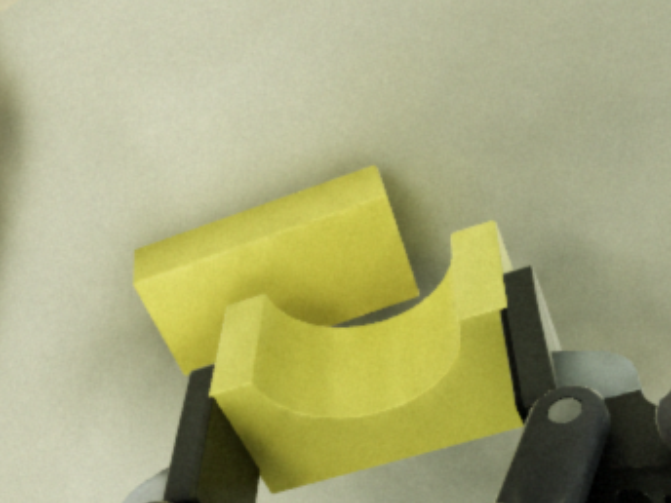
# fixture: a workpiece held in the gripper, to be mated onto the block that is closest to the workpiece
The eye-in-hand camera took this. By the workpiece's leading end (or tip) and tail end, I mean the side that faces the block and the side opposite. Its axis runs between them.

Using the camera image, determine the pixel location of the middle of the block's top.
(280, 290)
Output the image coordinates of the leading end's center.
(380, 316)
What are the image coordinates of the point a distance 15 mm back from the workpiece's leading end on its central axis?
(380, 361)
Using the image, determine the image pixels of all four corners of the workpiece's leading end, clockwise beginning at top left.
(225, 305), (494, 218), (534, 328), (282, 402)
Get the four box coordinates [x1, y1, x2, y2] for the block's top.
[130, 193, 421, 379]
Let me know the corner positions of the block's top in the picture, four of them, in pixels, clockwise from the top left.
(130, 283), (387, 193), (421, 297), (184, 379)
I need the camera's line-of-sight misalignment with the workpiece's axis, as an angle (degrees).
36
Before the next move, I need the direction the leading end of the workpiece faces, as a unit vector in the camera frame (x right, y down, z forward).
[0.02, -0.64, 0.77]
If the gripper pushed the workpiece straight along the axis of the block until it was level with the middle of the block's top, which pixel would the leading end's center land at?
(366, 267)
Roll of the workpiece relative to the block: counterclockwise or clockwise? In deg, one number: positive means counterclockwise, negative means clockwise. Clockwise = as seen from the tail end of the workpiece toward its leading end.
5
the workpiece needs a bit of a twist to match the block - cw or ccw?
cw
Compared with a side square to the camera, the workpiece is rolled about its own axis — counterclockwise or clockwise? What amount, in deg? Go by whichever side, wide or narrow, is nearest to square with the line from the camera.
21° counterclockwise
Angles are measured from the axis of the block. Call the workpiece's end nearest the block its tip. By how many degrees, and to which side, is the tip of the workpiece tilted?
10° to the right
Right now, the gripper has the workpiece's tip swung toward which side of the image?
Right
